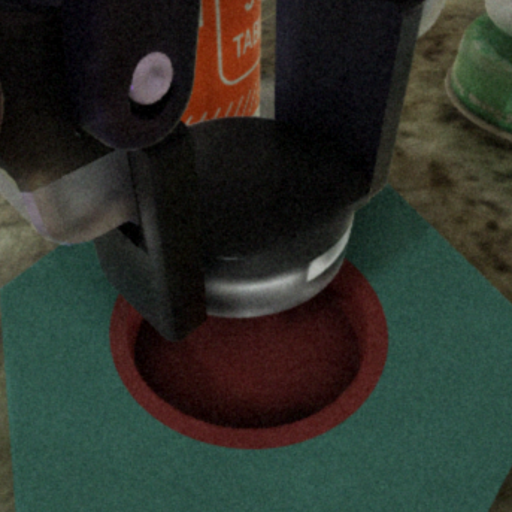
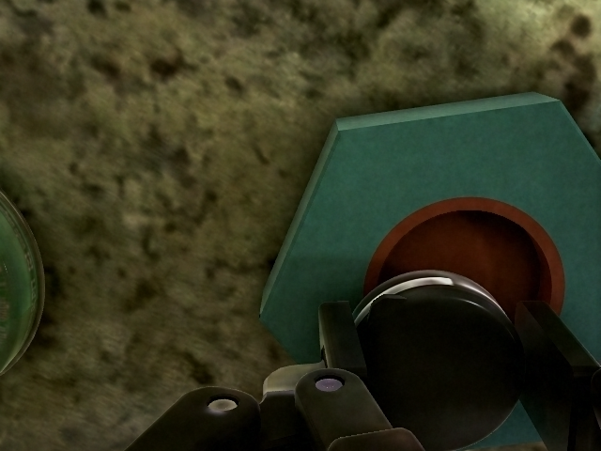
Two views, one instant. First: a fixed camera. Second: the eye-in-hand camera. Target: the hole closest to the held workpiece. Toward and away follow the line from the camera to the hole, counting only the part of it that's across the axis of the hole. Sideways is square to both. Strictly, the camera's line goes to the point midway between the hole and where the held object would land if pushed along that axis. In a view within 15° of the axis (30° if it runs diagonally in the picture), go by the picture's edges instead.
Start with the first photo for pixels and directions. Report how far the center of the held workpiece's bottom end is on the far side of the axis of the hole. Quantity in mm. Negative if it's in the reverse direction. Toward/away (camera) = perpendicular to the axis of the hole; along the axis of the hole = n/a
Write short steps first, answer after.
The first photo: leading end at (236, 234), hole at (242, 316)
The second photo: leading end at (426, 348), hole at (463, 294)
Let g be the gap along the axis, d the offset away from the first photo's camera, and s the offset to the right in the first photo
s ≈ -0.7 mm
In the first photo it looks 15.7 mm out along the axis: 0.6 g + 0.8 d = 15.7
In the second photo it looks -14.0 mm across the axis (right is positive): -0.96 d - 0.28 s = -14.0
Solving: g = 6.4 mm, d = 14.8 mm
=> 14.8

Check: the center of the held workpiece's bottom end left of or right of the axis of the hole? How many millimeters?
Left, 0.7 mm
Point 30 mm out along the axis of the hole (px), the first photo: (239, 186)
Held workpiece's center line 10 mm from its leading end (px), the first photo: (235, 194)
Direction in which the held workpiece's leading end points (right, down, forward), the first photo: [0.12, 0.69, 0.72]
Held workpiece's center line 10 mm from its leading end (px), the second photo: (433, 367)
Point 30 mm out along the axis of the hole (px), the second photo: (495, 349)
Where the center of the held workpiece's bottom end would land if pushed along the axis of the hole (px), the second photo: (421, 337)
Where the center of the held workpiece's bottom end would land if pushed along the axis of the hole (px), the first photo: (236, 257)
